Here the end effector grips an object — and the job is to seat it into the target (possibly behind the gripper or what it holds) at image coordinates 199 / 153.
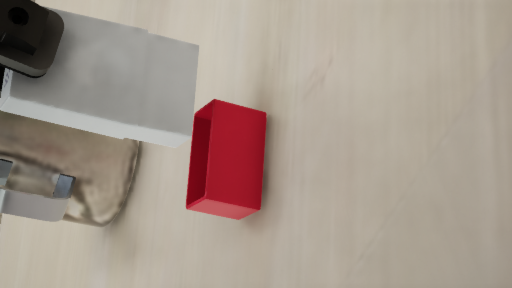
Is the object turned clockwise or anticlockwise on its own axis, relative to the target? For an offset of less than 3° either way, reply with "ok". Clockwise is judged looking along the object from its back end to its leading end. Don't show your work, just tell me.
ok
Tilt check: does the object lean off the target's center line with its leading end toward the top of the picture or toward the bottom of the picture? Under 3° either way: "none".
none
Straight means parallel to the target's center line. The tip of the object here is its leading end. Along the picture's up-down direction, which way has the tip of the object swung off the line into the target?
Upward
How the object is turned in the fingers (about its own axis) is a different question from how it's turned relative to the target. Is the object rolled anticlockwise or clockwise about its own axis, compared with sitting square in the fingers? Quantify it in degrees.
Clockwise, 6°
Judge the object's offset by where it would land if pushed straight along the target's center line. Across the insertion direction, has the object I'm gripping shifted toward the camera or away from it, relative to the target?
It has shifted away from the camera.
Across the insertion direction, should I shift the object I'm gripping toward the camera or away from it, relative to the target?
I should shift it toward the camera.
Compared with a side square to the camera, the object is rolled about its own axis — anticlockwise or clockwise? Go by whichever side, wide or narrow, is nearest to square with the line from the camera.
Anticlockwise
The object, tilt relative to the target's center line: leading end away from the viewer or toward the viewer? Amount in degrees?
Toward, 1°
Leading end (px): (187, 96)
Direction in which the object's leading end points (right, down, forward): [0.89, 0.19, 0.41]
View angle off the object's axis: 70°
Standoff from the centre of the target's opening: 8.9 mm
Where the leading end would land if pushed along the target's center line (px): (210, 102)
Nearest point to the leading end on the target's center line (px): (176, 148)
